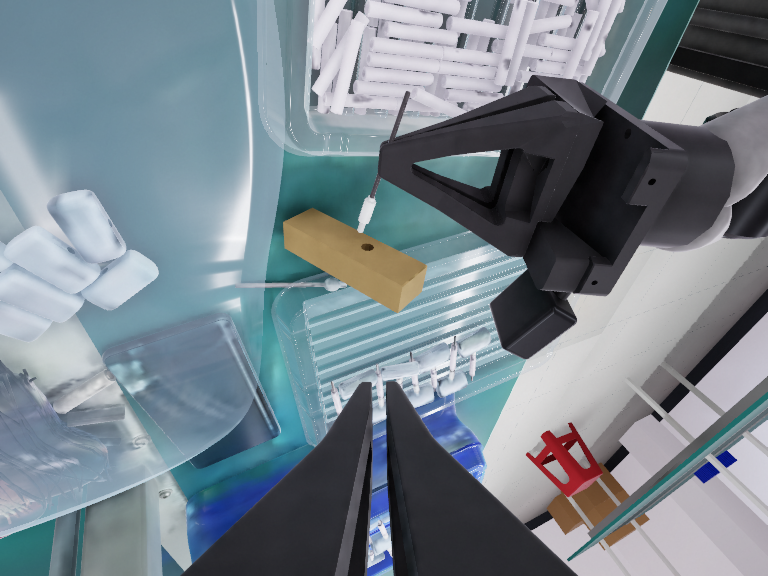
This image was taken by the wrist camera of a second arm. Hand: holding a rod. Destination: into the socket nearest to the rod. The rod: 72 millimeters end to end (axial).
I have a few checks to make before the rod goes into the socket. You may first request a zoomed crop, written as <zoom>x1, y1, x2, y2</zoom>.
<zoom>300, 170, 400, 270</zoom>
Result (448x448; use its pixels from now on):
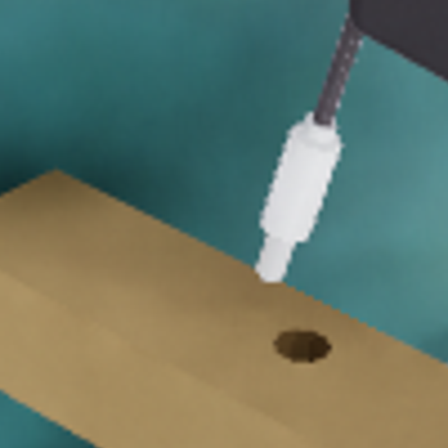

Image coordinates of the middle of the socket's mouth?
[302, 345]

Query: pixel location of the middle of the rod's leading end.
[268, 275]

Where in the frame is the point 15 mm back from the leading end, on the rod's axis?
[306, 166]

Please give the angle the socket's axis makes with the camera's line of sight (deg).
56

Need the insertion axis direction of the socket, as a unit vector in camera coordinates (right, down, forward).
[-0.11, 0.76, 0.64]

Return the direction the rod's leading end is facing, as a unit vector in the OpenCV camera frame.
[-0.32, 0.72, 0.61]

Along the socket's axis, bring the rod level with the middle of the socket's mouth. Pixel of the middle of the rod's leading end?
[264, 324]

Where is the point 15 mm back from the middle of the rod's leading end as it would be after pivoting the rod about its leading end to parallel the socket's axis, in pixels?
[277, 161]

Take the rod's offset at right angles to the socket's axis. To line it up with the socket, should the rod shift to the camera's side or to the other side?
the camera's side

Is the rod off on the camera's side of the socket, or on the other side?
the other side

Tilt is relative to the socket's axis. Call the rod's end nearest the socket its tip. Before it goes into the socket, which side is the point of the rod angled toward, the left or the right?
It's angled toward the left.

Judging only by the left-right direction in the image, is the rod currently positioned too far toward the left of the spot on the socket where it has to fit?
Yes

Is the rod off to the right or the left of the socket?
It's off to the left.
